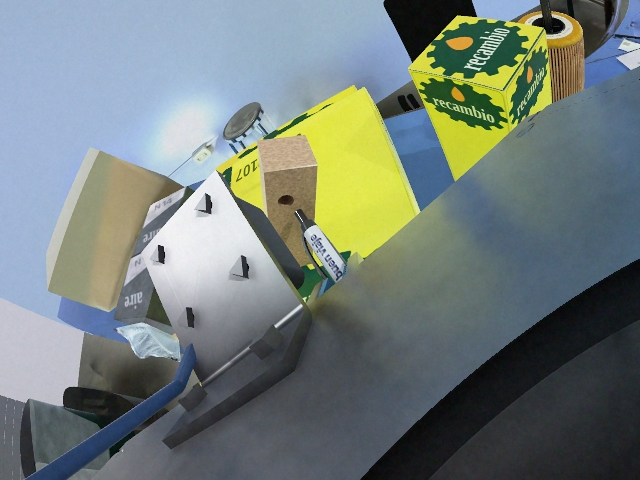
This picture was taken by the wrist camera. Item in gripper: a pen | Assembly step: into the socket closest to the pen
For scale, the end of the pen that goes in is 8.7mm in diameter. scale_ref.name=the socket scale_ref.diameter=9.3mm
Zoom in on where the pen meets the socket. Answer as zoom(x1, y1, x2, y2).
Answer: zoom(230, 170, 330, 270)
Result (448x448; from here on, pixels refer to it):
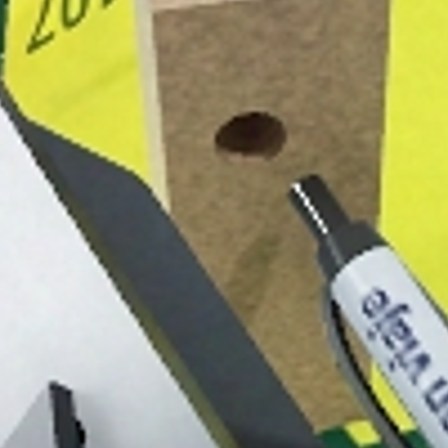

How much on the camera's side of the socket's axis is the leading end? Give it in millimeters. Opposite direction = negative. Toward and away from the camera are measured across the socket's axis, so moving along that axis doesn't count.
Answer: -6

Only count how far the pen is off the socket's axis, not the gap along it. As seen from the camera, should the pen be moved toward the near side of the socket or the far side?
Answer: near

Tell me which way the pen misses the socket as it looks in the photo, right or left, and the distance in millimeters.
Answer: Right, 5 millimeters

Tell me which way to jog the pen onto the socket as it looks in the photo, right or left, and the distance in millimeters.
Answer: Left, 5 millimeters

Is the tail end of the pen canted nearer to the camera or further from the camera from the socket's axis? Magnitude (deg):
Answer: further, 9°

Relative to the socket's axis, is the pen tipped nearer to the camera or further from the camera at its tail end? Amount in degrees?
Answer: further, 9°

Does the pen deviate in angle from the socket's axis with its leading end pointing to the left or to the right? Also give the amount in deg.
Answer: left, 15°

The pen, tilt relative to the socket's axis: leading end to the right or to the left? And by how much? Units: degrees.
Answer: left, 15°

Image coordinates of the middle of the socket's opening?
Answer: (250, 140)

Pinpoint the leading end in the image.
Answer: (305, 189)

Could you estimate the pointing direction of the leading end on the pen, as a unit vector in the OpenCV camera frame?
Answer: [-0.52, -0.73, 0.46]

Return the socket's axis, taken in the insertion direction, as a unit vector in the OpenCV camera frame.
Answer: [-0.25, -0.75, 0.61]

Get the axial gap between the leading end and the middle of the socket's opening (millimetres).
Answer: 5 mm

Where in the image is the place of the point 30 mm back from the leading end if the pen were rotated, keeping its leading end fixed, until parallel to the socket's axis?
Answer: (361, 374)

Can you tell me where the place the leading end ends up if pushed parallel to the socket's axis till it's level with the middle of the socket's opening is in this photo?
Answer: (296, 159)
